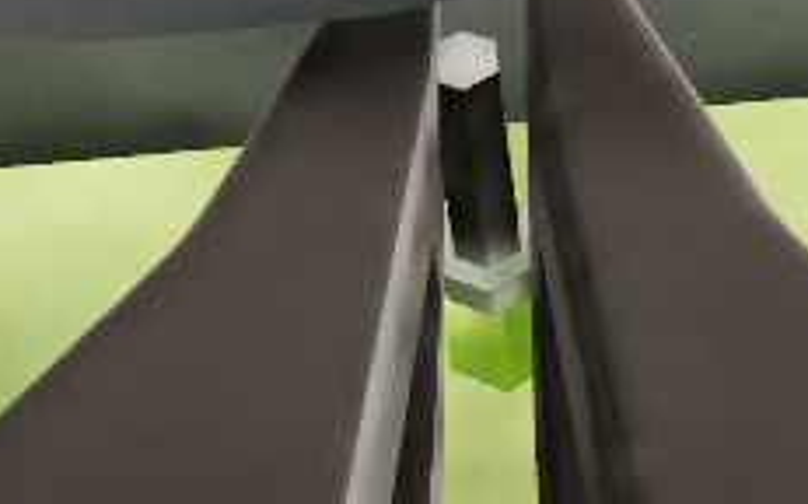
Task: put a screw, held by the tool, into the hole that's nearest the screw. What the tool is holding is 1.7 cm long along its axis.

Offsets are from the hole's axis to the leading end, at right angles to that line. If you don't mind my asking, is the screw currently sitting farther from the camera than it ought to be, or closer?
closer
